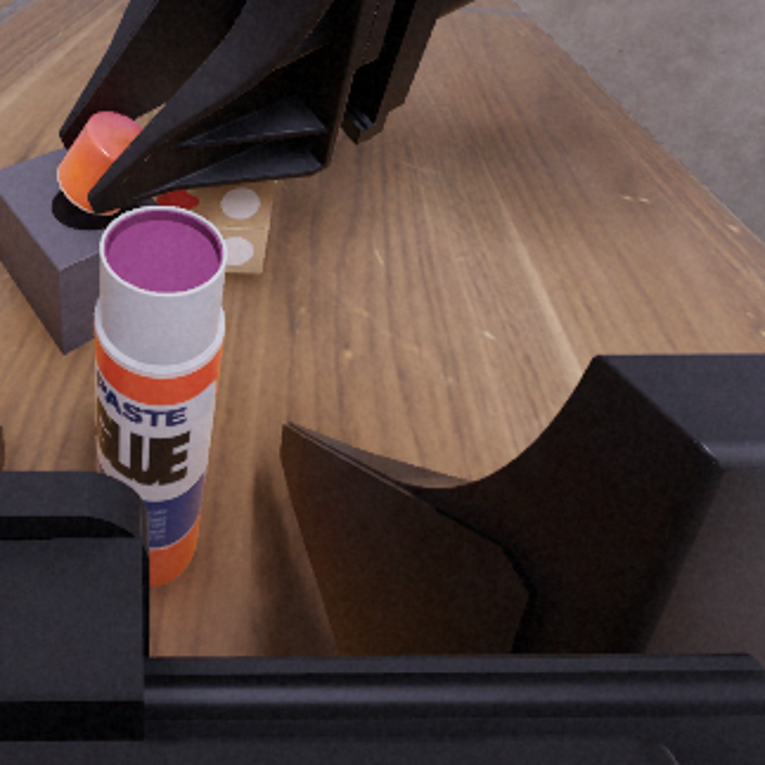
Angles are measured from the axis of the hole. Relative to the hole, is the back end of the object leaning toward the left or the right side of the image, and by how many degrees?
Toward the right side, 27 degrees
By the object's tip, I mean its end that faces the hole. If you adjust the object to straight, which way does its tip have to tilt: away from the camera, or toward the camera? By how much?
Toward the camera, 10 degrees
